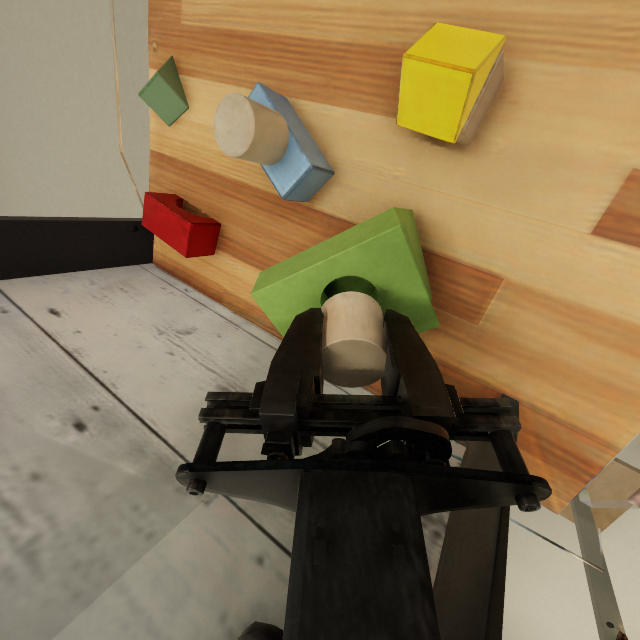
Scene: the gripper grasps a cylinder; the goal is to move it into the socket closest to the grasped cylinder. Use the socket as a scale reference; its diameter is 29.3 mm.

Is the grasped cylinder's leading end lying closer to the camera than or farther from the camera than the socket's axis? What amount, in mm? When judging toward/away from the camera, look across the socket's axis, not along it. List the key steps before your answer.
Leading end at (350, 316), socket at (349, 301)
Gap along the axis ≈ 15.2 mm
Pushed straight in, it lands at (349, 298)
Its miss has a component of 3.7 px closer to the camera
Scale that way ≈ 1.69 px/mm
Offset = 3.7 / 1.69 = 2.2 mm
=> closer, 2.2 mm
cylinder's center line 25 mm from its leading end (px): (351, 357)
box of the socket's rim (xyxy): [320, 275, 379, 324]
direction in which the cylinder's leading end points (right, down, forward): [0.06, -0.66, 0.75]
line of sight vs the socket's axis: 34°
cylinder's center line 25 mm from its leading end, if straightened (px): (352, 354)
